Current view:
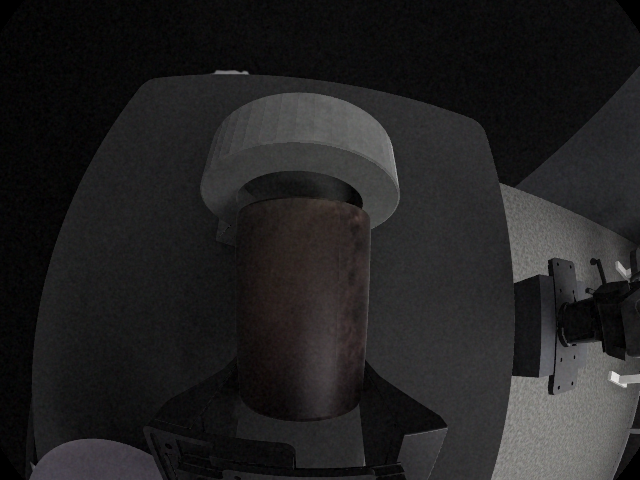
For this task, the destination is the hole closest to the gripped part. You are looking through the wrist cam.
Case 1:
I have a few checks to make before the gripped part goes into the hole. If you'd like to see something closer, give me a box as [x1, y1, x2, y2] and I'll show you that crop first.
[80, 110, 450, 480]
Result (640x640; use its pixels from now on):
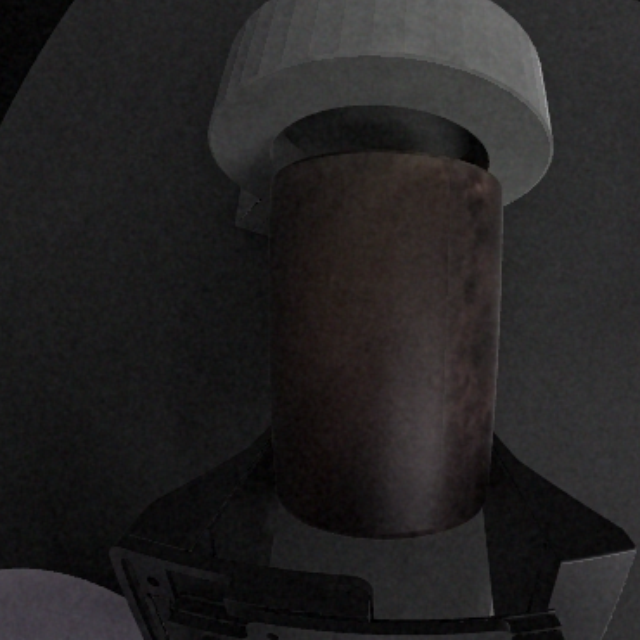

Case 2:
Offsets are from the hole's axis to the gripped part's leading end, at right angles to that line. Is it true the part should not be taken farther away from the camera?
No

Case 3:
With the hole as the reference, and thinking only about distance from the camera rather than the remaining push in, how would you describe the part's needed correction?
Further from the camera

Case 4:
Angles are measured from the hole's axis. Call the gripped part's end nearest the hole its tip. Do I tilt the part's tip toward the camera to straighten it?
No.

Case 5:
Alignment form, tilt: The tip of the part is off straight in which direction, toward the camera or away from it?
The tip is off straight by 7° toward the camera.

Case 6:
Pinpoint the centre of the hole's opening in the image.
[379, 168]

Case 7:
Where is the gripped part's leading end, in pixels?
[386, 191]

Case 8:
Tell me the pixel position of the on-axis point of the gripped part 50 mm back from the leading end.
[383, 336]

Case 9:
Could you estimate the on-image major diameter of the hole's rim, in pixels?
218 px

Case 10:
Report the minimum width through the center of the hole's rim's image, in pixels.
104 px

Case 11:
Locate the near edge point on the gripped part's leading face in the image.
[390, 147]

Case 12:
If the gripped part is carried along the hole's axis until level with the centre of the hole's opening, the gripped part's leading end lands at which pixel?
[387, 161]

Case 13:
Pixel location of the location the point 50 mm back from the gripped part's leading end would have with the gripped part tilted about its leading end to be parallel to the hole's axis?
[381, 335]

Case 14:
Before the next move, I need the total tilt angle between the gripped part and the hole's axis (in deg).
7 degrees
